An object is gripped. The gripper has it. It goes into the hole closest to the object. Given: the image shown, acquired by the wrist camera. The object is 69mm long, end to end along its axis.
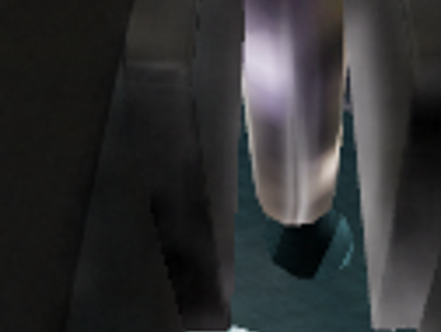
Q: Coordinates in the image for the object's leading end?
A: (296, 191)
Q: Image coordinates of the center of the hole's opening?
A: (309, 238)
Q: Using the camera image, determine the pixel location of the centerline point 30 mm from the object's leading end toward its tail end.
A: (293, 54)
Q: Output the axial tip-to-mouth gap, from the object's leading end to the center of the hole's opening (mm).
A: 11.3 mm
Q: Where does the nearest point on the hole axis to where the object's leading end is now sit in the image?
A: (323, 205)
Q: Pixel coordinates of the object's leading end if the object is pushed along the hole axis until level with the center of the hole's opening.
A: (284, 226)
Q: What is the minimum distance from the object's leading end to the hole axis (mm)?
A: 4.1 mm
